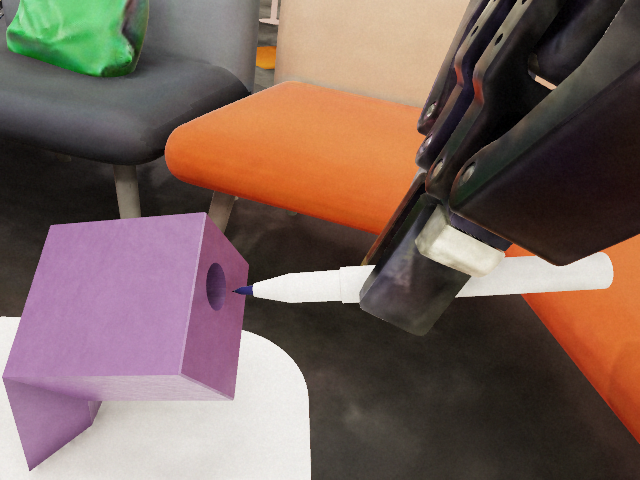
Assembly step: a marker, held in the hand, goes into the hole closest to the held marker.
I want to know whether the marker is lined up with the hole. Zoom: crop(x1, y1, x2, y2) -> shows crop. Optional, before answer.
crop(160, 180, 360, 380)
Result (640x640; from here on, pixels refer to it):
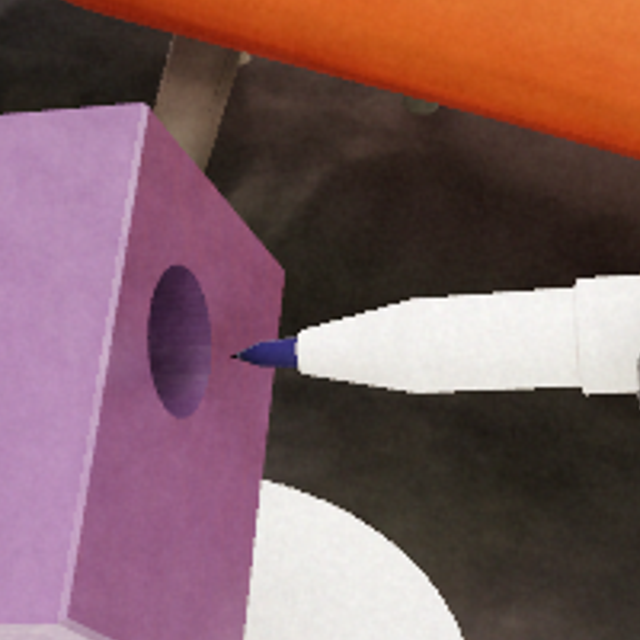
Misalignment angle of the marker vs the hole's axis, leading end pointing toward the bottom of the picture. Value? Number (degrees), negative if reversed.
0
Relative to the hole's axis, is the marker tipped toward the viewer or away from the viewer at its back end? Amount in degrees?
Away, 6°
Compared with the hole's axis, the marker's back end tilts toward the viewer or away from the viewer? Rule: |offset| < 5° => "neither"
Away
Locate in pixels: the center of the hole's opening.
[181, 341]
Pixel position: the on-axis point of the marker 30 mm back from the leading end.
[542, 338]
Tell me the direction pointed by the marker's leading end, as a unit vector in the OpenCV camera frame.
[-0.99, 0.07, 0.10]
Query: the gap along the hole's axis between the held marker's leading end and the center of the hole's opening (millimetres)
3.9 mm
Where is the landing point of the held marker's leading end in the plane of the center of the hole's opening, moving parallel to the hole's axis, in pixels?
[191, 358]
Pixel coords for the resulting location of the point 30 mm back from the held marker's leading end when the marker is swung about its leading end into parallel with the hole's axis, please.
[537, 341]
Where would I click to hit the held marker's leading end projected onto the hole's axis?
[219, 339]
